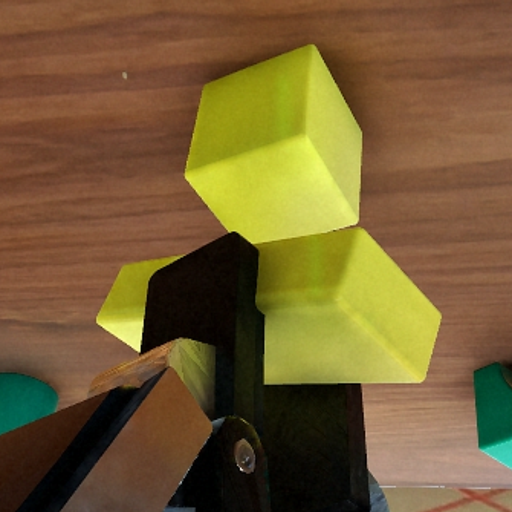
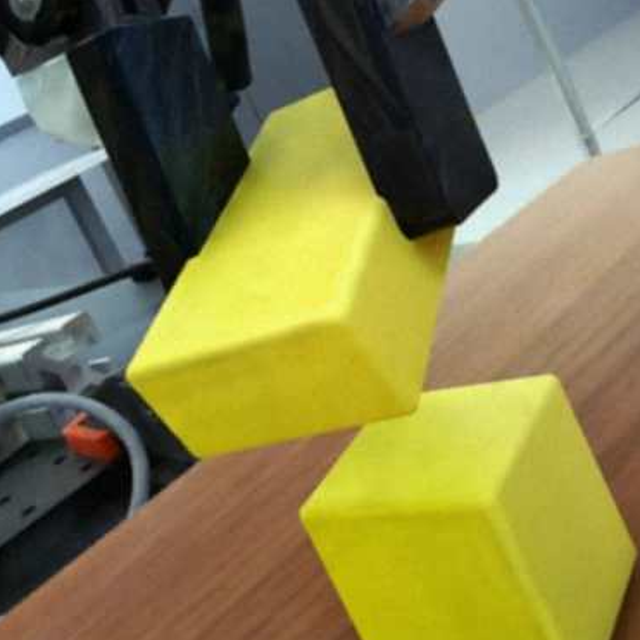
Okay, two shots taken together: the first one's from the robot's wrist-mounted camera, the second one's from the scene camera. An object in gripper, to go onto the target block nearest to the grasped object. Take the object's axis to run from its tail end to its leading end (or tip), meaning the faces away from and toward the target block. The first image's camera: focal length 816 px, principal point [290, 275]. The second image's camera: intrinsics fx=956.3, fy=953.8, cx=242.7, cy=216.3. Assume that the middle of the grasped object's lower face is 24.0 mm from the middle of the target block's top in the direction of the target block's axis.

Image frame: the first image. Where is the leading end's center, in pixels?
[273, 286]
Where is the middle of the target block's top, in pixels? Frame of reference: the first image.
[272, 202]
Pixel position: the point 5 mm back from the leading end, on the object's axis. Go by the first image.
[265, 308]
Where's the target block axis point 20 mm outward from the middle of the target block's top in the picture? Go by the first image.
[263, 276]
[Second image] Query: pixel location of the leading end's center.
[356, 271]
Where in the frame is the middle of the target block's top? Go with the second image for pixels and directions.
[427, 439]
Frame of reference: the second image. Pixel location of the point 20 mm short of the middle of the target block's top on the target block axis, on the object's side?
[364, 308]
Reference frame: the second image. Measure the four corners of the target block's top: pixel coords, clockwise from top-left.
[384, 393], [561, 367], [487, 503], [289, 514]
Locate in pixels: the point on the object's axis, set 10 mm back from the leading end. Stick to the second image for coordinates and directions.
[318, 213]
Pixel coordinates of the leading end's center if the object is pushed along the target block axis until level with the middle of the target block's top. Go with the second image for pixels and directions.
[430, 427]
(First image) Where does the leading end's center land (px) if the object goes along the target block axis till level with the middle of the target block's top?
[283, 195]
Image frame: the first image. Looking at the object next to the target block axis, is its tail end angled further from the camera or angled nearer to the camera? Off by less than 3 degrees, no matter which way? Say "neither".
Further
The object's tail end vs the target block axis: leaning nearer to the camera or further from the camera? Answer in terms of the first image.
Further
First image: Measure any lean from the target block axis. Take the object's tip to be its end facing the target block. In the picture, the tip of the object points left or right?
right
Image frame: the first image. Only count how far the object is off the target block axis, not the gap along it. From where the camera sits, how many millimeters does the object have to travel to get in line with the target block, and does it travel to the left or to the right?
2 mm, to the left
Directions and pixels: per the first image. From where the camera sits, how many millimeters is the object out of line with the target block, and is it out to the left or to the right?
2 mm, to the right
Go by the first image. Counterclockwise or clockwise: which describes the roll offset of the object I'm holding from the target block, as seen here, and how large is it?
Counterclockwise, 9°.
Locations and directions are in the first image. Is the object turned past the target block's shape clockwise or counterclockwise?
counterclockwise
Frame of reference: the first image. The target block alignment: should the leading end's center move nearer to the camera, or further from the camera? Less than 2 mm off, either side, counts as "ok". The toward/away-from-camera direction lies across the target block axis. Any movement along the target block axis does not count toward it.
Further
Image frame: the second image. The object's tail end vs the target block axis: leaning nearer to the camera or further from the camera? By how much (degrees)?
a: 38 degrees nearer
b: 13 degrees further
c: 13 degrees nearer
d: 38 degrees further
c
